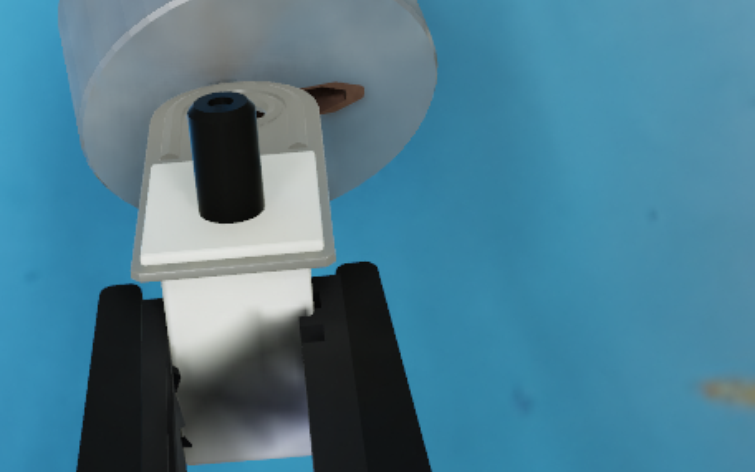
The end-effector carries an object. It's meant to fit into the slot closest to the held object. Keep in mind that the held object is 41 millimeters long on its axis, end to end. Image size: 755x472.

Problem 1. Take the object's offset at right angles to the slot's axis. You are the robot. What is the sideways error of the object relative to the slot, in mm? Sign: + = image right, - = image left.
-2.0 mm

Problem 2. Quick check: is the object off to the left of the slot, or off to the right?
It's off to the left.

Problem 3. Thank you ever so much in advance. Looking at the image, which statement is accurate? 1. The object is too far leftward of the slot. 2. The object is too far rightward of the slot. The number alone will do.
1

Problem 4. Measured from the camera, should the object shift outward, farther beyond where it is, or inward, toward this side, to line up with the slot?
Outward

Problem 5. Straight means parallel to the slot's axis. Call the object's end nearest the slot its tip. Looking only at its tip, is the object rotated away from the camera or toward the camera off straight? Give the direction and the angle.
Away from the camera, 26.9°

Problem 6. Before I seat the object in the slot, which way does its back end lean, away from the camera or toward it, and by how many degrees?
Toward the camera, by 26.9 degrees.

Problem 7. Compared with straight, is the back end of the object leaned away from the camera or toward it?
Toward the camera

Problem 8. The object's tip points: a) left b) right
b
